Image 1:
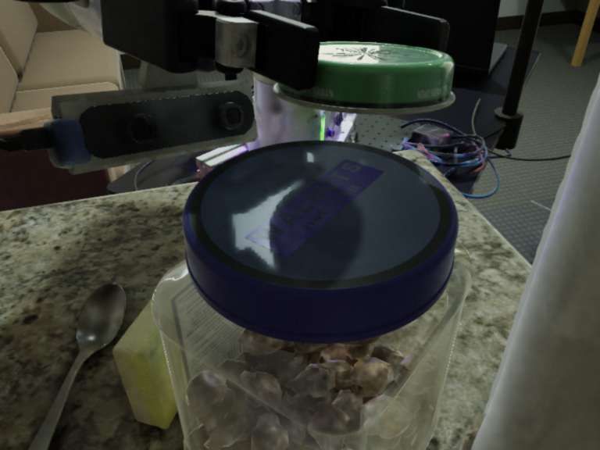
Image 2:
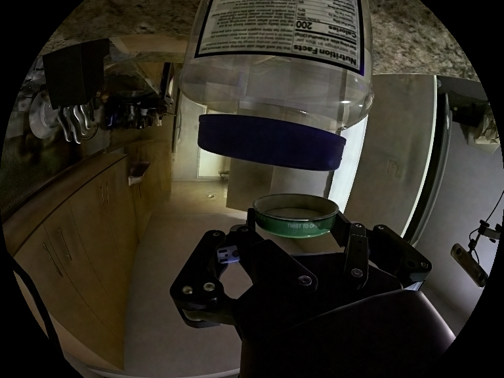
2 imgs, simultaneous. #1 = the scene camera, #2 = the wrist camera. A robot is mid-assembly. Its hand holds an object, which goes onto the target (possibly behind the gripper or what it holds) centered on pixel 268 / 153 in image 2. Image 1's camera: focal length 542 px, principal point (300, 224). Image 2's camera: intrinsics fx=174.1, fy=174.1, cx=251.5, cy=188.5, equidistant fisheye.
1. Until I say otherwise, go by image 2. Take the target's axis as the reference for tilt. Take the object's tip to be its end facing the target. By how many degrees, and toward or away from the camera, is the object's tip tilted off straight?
6 degrees, away from the camera.

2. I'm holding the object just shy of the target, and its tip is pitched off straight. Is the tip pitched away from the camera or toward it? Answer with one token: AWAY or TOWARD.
AWAY

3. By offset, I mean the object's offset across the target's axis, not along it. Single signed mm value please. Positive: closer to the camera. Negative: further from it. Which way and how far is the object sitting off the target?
1.7

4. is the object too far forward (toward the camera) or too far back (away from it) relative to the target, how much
too far forward, 1.7 mm

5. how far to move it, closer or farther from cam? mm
farther, 1.7 mm

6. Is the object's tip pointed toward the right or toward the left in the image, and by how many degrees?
Toward the left, 10°

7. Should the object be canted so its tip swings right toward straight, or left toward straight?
Right

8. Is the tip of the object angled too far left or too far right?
Too far left

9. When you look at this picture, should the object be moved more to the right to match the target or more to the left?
left
